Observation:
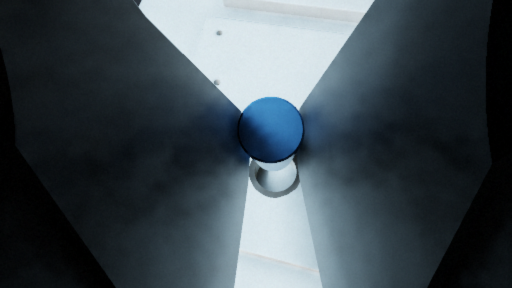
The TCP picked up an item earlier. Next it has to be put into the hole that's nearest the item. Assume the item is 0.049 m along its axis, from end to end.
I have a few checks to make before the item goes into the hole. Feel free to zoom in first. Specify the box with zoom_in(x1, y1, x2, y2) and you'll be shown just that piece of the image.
zoom_in(160, 0, 410, 250)
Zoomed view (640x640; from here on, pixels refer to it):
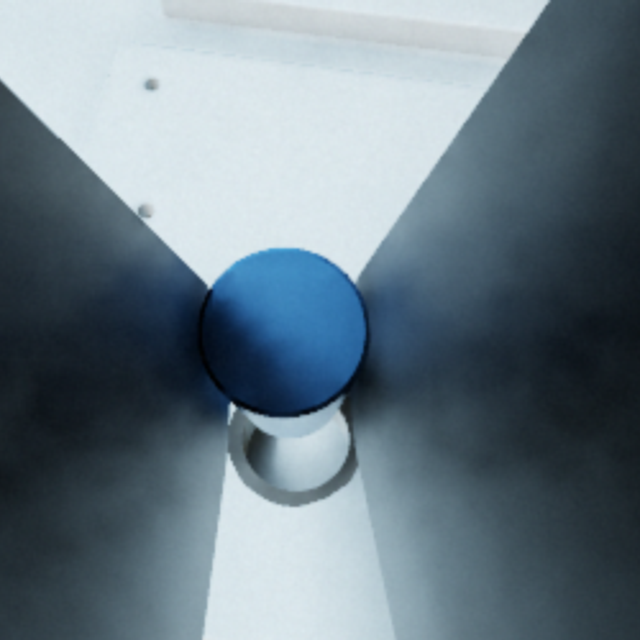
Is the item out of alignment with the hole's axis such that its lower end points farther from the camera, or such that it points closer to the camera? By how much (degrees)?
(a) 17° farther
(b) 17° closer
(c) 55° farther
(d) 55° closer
a
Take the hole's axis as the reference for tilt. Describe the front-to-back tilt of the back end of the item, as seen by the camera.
Leaning toward the camera
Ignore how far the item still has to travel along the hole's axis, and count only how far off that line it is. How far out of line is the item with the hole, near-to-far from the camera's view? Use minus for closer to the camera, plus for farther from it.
+4.6 mm
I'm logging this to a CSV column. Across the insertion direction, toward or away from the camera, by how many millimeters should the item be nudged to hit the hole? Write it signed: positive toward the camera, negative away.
4.6
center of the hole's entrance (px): (295, 438)
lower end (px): (290, 385)
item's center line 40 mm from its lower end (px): (285, 345)
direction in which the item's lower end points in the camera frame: [0.07, 0.12, 0.99]
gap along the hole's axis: 10.9 mm
